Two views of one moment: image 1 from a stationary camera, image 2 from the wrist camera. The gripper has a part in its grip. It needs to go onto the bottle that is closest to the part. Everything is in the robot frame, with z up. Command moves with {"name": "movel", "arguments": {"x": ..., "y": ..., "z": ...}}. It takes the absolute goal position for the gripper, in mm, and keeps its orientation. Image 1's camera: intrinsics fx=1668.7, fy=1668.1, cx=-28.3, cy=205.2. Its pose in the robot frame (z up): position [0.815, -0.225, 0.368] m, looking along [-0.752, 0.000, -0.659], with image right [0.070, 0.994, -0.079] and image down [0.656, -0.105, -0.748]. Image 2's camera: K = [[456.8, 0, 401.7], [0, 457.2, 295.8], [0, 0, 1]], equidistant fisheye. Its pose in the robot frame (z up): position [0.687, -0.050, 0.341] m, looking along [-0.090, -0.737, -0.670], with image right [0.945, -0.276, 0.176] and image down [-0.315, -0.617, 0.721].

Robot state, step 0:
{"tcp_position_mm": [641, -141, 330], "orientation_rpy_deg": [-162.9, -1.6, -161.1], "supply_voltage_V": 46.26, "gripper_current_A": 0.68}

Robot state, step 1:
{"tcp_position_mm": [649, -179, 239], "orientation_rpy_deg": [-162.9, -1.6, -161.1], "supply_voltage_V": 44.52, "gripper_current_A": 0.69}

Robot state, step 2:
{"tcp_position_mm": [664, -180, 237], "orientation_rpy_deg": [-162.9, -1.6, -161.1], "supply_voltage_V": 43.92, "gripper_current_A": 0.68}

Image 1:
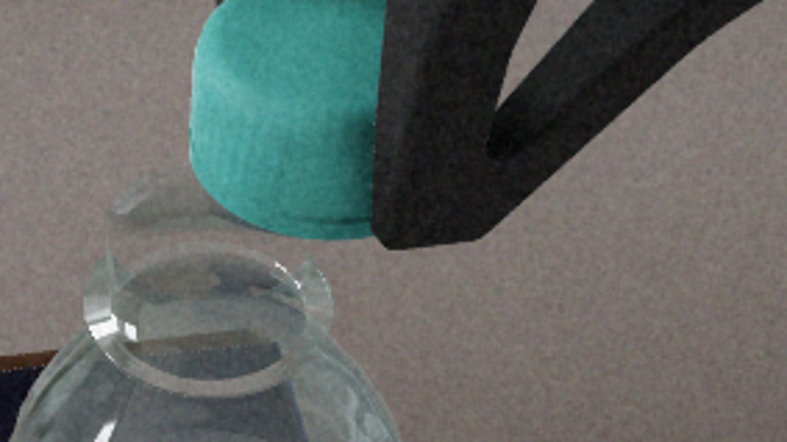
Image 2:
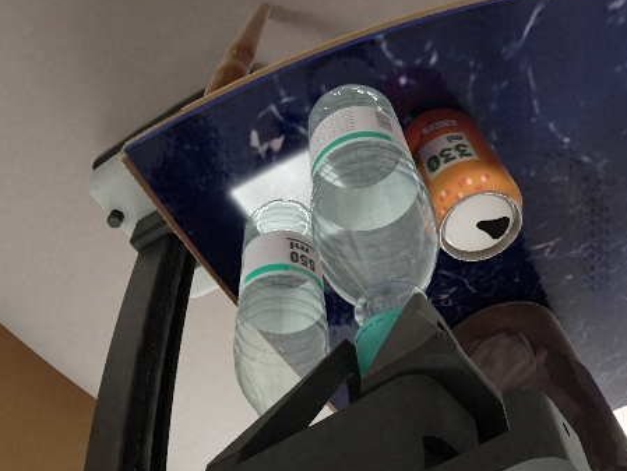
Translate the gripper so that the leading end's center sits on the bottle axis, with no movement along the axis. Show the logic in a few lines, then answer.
Now at [664, -180, 237]
Move by [-2, -13, 0]
x: 664 - 2 = 662
y: -180 - 13 = -193
z: 237 + 0 = 237
Final answer: {"name": "movel", "arguments": {"x": 662, "y": -193, "z": 237}}
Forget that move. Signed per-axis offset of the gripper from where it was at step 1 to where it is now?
[15, -1, -2]
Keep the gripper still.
{"name": "movel", "arguments": {"x": 664, "y": -180, "z": 237}}
